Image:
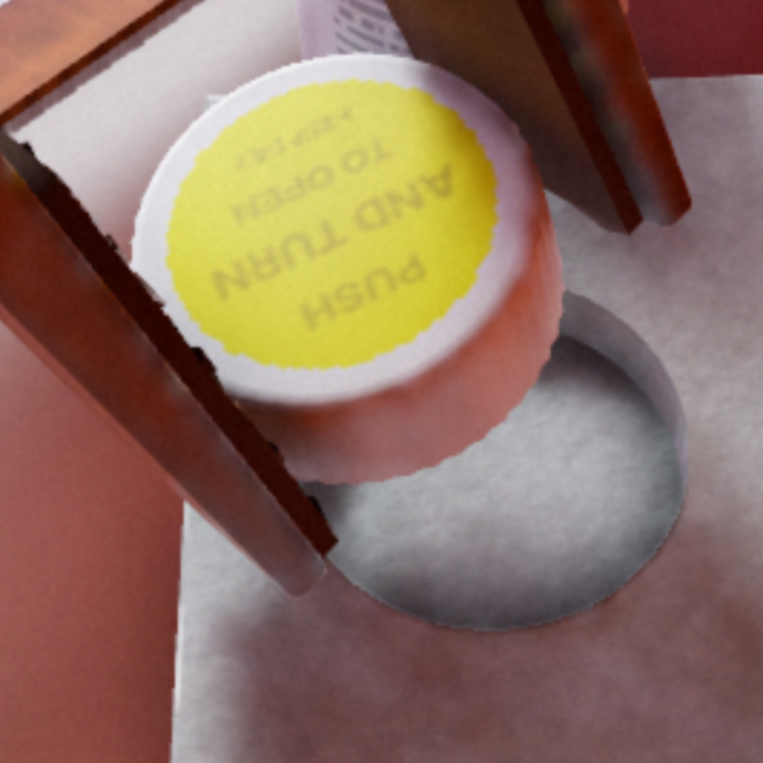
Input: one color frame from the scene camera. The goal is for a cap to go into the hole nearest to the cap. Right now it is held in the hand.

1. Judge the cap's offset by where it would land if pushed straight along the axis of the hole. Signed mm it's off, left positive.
11.0 mm
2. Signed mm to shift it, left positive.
-11.0 mm
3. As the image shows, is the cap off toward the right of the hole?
No
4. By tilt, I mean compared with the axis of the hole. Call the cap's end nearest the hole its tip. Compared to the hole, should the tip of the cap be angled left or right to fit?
Left.
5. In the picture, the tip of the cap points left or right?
right
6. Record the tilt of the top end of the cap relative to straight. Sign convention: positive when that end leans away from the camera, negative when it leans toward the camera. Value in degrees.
-3°
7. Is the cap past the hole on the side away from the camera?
Yes
